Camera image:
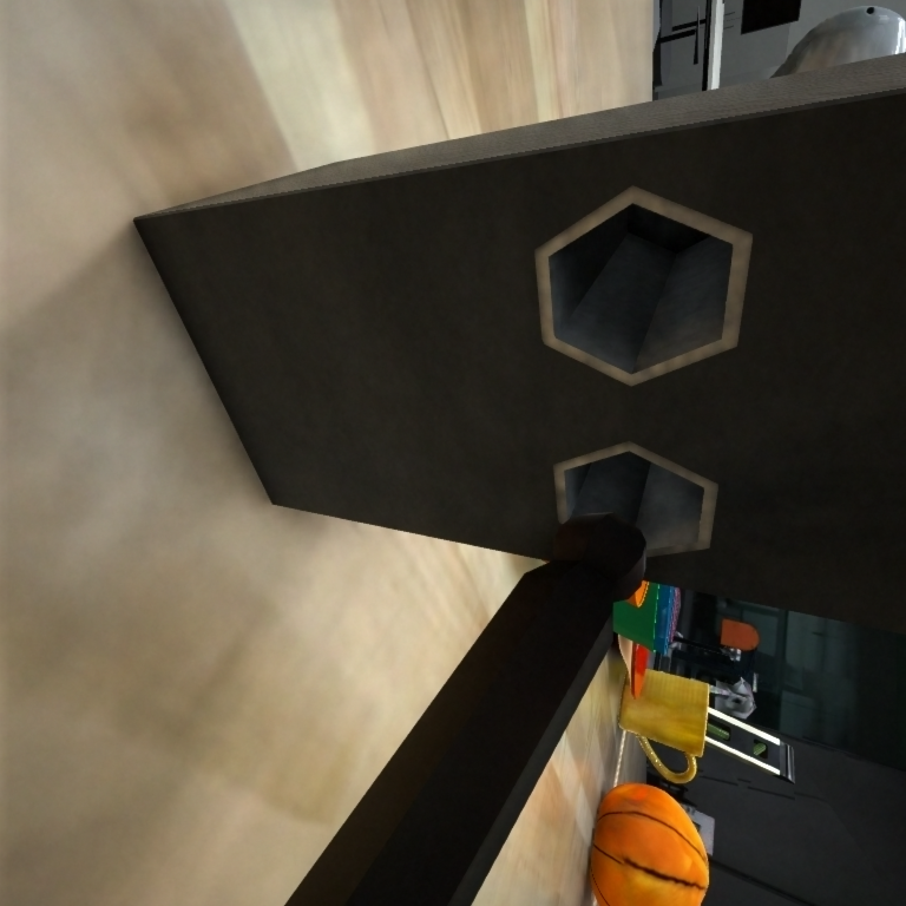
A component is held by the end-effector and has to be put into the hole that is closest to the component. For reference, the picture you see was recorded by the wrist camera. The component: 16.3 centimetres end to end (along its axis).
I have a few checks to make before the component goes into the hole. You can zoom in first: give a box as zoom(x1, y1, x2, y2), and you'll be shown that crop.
zoom(300, 280, 840, 820)
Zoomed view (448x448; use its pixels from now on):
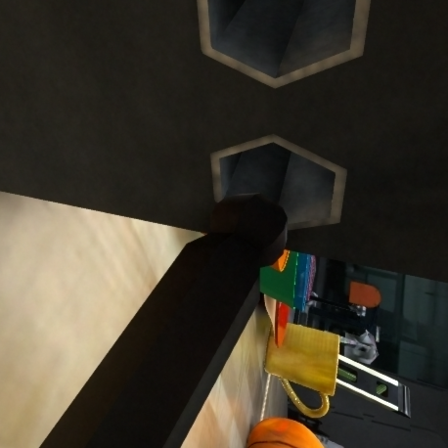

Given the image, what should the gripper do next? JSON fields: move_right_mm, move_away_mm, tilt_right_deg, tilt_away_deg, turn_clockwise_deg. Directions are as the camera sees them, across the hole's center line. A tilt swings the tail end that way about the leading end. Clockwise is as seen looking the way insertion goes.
{"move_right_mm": 0.7, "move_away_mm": -1.5, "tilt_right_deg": 12, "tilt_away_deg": -6, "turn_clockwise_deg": 0}
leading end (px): (261, 208)
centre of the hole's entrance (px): (273, 187)
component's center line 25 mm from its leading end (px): (153, 377)
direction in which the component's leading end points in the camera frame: [0.60, -0.57, 0.56]
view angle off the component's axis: 51°
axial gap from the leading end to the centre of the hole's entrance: 3 mm
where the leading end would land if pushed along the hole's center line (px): (265, 193)
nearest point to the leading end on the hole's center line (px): (269, 202)
